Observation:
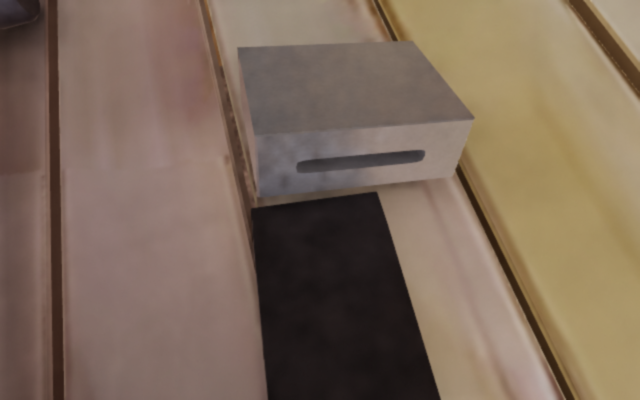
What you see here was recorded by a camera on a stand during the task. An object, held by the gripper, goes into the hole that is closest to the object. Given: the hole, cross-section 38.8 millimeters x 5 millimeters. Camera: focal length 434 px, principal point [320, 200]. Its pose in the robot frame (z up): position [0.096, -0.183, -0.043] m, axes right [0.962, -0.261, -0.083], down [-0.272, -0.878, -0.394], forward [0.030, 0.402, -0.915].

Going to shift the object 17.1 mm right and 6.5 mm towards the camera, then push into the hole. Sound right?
Not yet. Tilt the object's tail end 4 deg right, pivoting on its leading end. Turn it 6 deg clockwise, as seen from its tail end. Then make that move, and slide it straight in.
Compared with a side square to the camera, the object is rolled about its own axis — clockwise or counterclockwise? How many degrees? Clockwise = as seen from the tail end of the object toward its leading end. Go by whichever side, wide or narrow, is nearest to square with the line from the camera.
5 deg clockwise
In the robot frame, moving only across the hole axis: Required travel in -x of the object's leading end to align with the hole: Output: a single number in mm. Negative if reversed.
-16.2
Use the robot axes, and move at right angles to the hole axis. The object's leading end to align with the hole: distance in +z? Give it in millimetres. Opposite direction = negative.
8.0
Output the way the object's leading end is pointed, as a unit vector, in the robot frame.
[0.07, 0.95, -0.29]
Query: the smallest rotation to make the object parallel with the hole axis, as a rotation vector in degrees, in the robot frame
[-2, 1, 4]
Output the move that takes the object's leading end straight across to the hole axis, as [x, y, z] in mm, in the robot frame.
[16.2, 2.8, 8.0]
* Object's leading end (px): [314, 200]
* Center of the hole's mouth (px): [362, 161]
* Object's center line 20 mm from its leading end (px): [325, 255]
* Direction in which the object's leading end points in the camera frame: [-0.16, -0.74, 0.65]
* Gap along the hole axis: 1.6 mm
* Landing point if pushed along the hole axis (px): [313, 196]
